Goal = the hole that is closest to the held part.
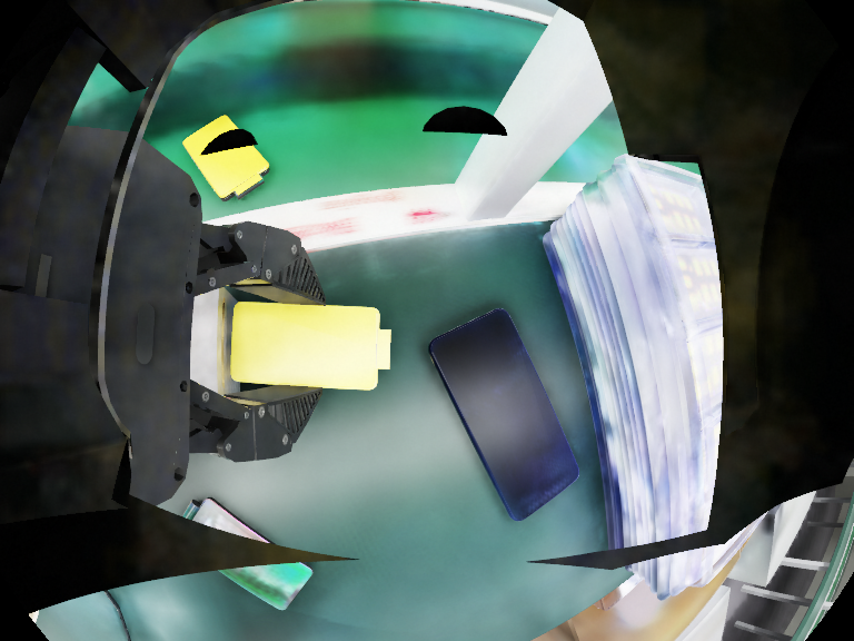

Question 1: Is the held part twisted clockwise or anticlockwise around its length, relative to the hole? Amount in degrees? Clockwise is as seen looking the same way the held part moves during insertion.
9° anticlockwise
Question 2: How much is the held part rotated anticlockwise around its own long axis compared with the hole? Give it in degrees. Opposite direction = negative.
9
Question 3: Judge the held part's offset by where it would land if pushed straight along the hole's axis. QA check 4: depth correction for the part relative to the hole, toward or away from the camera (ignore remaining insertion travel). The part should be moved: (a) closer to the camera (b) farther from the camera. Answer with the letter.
a
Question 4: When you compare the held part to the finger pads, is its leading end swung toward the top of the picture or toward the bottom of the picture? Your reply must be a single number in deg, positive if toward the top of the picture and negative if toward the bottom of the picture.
0
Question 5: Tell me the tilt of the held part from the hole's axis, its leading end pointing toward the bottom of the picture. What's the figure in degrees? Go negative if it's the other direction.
-6
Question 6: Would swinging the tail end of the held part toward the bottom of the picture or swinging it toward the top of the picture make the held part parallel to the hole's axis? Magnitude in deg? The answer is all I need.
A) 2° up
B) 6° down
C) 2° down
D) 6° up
D
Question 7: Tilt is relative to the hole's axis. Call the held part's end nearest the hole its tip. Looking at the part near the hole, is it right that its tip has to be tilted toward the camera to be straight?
Yes
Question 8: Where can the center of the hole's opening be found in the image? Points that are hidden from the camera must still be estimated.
(222, 341)
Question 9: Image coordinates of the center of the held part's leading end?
(231, 341)
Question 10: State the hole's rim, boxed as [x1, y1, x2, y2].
[222, 301, 224, 383]
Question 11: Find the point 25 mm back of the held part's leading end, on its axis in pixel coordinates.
(267, 343)
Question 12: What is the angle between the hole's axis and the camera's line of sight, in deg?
70
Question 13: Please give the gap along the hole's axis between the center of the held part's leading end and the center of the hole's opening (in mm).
5
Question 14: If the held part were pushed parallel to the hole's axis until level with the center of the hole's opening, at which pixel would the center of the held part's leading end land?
(224, 341)
